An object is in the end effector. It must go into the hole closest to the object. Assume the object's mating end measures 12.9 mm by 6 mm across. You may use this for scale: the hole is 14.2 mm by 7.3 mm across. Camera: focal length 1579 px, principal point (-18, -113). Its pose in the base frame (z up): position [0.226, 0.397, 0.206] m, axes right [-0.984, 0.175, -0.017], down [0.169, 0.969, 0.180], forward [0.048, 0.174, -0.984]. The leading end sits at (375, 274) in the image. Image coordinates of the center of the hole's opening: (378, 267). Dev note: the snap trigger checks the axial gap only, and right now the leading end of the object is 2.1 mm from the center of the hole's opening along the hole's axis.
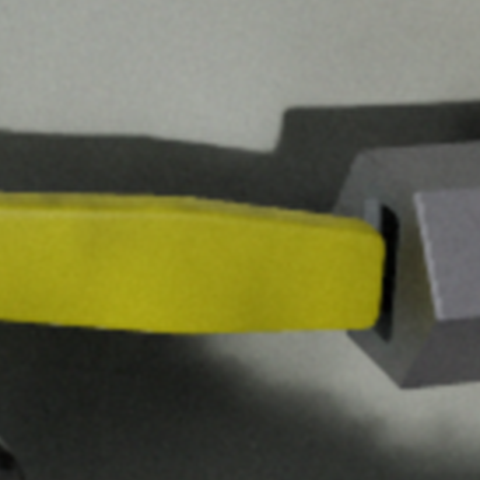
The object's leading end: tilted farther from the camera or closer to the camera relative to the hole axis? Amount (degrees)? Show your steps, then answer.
If it were straight, the object would be seen about 64° from end-on
It's seen about 72° from end-on
Its rear end leans 72 - 64 = 8° farther from the camera, so its leading end points closer to the camera
Answer: Closer, 8°
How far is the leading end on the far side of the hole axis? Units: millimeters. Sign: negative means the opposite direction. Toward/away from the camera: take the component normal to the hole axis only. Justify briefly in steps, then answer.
Leading end at (375, 274), hole at (378, 267)
Gap along the axis ≈ 2.1 mm
Pushed straight in, it lands at (394, 272)
Its miss has a component of 15.1 px closer to the camera
Scale that way ≈ 4.42 px/mm
Offset = 15.1 / 4.42 = 3.4 mm
Answer: -3.4
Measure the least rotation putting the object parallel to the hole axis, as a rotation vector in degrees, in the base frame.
[-3, -10, 4]
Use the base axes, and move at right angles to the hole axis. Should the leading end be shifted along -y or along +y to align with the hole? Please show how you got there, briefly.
Move down in the image ≈ -0.7 mm, along [0.07, 0.90, 0.42]
Move farther from the camera ≈ 3.4 mm, along [0.30, 0.39, -0.87]
y: -0.7 × 0.9 + 3.4 × 0.39 = 0.7 mm
Answer: +y
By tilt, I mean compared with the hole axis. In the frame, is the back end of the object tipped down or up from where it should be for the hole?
up
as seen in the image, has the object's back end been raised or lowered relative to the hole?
it's been raised.
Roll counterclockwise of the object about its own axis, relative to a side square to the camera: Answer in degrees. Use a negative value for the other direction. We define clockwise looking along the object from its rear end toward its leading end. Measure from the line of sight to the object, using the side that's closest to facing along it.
-17
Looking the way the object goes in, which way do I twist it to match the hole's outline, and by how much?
Clockwise, 6°
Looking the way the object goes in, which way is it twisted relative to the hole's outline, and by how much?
Counterclockwise, 6°
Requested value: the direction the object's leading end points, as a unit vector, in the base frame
[-0.97, 0.25, -0.07]
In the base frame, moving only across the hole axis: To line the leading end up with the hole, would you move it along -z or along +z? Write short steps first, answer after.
Move down in the image ≈ -0.7 mm, along [0.07, 0.90, 0.42]
Move farther from the camera ≈ 3.4 mm, along [0.30, 0.39, -0.87]
z: -0.7 × 0.42 + 3.4 × -0.87 = -3.3 mm
Answer: -z
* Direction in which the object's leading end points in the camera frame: [1.00, 0.07, 0.06]
